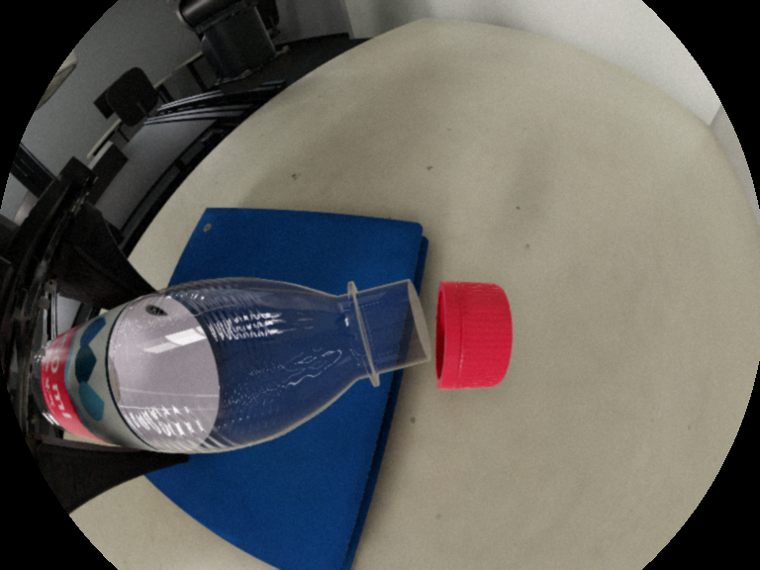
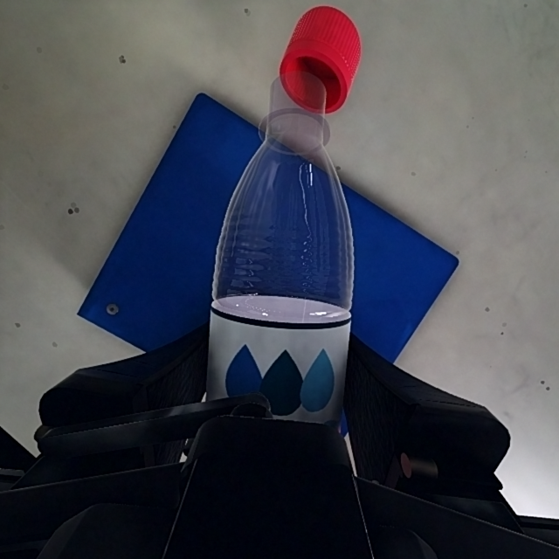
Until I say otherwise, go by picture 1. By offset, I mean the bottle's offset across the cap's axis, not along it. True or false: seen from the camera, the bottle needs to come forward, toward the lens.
True
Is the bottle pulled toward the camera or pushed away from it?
pushed
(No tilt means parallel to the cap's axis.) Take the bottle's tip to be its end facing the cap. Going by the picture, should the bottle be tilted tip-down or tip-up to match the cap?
tip-down
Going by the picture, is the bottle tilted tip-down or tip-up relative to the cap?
tip-up
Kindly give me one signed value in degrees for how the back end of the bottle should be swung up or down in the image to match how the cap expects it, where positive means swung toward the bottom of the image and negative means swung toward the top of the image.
-16°
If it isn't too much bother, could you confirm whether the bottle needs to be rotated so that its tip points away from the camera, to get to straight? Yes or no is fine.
No
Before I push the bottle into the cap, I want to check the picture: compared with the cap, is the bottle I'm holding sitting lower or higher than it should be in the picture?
higher
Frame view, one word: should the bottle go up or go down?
down
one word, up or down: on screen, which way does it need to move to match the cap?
down
